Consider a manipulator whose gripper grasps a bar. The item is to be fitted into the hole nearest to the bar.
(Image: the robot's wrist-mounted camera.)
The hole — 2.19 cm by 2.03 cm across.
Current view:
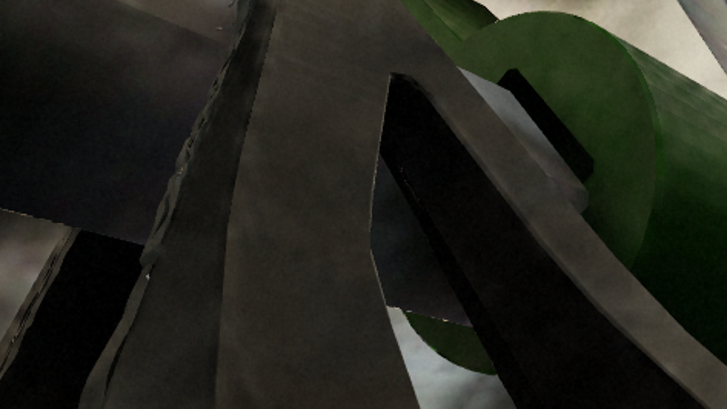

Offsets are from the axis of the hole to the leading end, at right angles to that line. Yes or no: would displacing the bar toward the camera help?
No
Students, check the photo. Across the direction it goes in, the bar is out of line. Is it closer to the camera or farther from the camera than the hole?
Closer
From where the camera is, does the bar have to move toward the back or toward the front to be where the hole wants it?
back
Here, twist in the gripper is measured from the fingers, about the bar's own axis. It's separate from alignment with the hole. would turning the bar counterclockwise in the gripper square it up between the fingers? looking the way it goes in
no
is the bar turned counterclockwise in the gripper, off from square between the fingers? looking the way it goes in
yes
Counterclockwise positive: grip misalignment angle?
+15°
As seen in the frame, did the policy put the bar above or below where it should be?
Below
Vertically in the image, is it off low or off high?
Low
